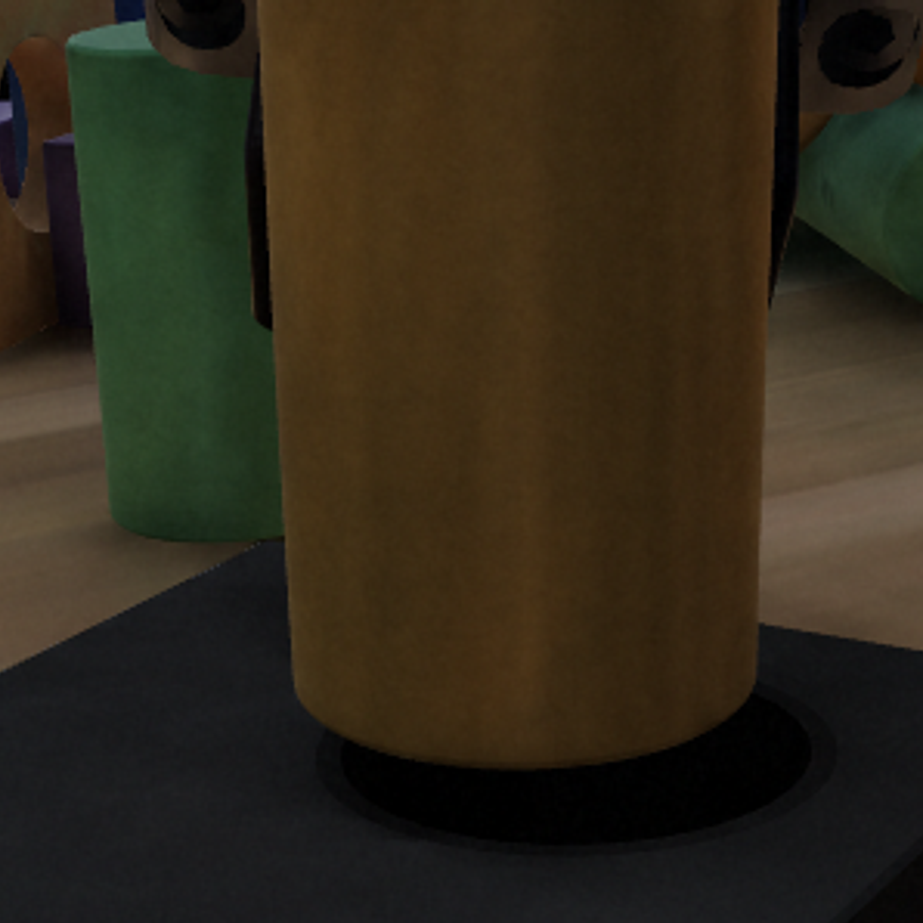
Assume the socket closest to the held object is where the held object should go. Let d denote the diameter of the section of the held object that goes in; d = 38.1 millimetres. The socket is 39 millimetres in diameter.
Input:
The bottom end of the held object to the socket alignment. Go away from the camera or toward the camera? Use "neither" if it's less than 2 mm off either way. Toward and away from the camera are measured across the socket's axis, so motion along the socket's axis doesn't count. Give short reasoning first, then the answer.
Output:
Lower end at x=523, y=681, socket at x=573, y=747
Gap along the axis ≈ 6.6 mm
Pushed straight in, it lands at x=525, y=755
Its miss has a component of 6.9 px toward the camera
Scale that way ≈ 4.67 px/mm
Offset = 6.9 / 4.67 = 1.5 mm
Answer: neither
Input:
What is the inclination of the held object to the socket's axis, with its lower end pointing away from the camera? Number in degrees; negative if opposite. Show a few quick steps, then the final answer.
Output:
Lower end at x=523, y=681
50 mm back along its center line: x=512, y=62
If it were straight, that would be at x=508, y=61
The difference has a component of 1.2 px toward the camera
At about 2.0 px/mm, that's 1.2 / 2.0 = 0.6 mm
Its tail end leans asin(0.6 / 50) = 1° that way, so its lower end points away from the camera
Answer: +1
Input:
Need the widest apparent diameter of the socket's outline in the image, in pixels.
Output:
469
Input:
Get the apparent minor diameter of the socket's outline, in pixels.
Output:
180
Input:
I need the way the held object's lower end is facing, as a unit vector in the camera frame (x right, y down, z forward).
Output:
[0.05, 0.92, 0.40]
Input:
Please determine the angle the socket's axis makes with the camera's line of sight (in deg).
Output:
67
